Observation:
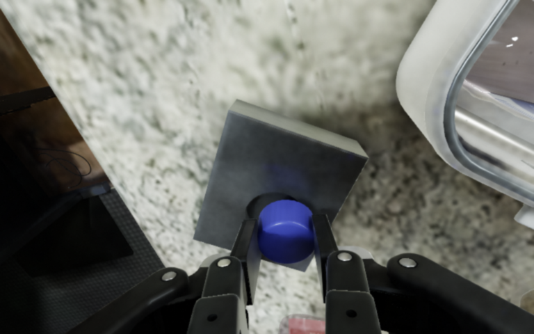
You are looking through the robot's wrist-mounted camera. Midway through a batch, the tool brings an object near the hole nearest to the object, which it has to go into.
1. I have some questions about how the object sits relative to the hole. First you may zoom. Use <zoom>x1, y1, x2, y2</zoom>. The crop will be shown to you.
<zoom>220, 120, 390, 290</zoom>
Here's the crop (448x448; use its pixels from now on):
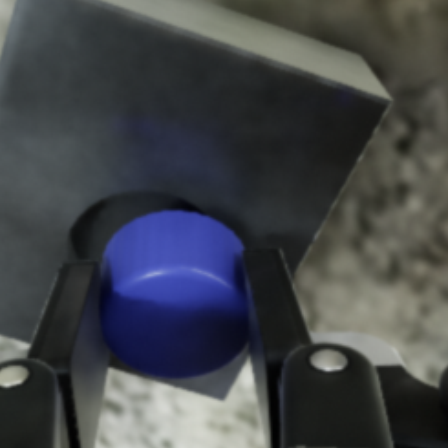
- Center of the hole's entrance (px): (144, 259)
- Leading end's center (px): (174, 269)
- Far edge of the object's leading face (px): (173, 322)
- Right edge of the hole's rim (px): (225, 261)
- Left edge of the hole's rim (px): (64, 257)
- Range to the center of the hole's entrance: 15.9 cm
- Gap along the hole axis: 0.73 cm
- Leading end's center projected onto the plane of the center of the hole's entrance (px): (174, 248)

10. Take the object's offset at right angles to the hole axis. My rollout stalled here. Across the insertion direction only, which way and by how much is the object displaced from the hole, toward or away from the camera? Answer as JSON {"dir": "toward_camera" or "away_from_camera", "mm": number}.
{"dir": "toward_camera", "mm": 3.0}

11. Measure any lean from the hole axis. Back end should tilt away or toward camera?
toward

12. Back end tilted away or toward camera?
away

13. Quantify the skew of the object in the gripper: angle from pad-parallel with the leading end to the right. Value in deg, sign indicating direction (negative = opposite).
+1
